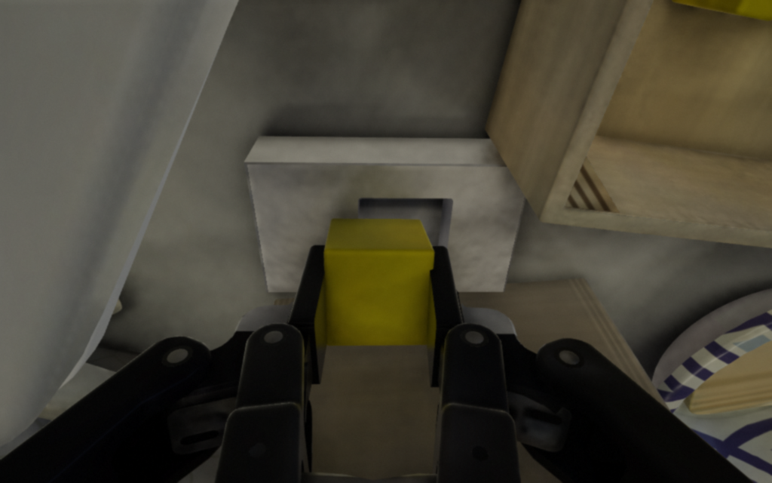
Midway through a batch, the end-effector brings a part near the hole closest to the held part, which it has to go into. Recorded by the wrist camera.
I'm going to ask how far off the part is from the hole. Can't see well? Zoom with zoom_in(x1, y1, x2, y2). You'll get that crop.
zoom_in(260, 150, 490, 380)
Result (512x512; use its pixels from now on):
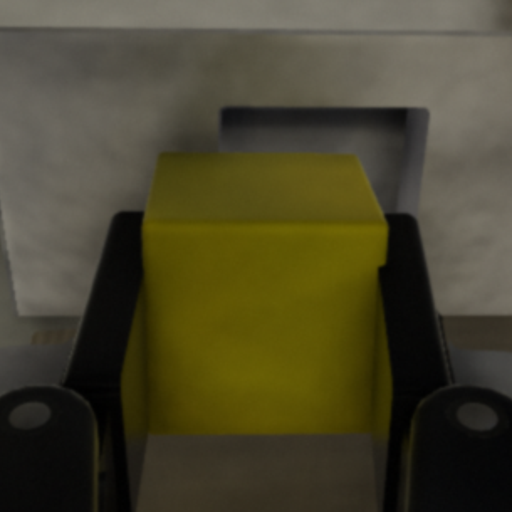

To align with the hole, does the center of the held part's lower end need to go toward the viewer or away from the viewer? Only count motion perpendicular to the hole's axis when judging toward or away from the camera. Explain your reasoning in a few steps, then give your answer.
Leading end at (256, 244), hole at (319, 195)
Gap along the axis ≈ 6.0 mm
Pushed straight in, it lands at (256, 222)
Its miss has a component of 22.2 px away from the viewer
Scale that way ≈ 5.2 px/mm
Offset = 22.2 / 5.2 = 4.3 mm
Answer: Toward

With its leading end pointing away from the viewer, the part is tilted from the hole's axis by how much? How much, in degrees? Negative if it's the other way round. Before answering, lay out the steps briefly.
Leading end at (256, 244)
30 mm back along its center line: (264, 333)
If it were straight, that would be at (258, 382)
The difference has a component of 43.0 px toward the viewer
At about 5.8 px/mm, that's 43.0 / 5.8 = 7.4 mm
Its back end leans asin(7.4 / 30) = 14° that way, so its leading end points away from the viewer
Answer: 14

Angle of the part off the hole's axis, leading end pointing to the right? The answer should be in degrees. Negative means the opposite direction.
-2
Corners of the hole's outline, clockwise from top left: (217, 106), (430, 107), (410, 274), (220, 274)
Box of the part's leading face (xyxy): [157, 149, 358, 331]
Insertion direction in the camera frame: [-0.03, -0.56, 0.83]
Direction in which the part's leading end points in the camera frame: [-0.06, -0.34, 0.94]
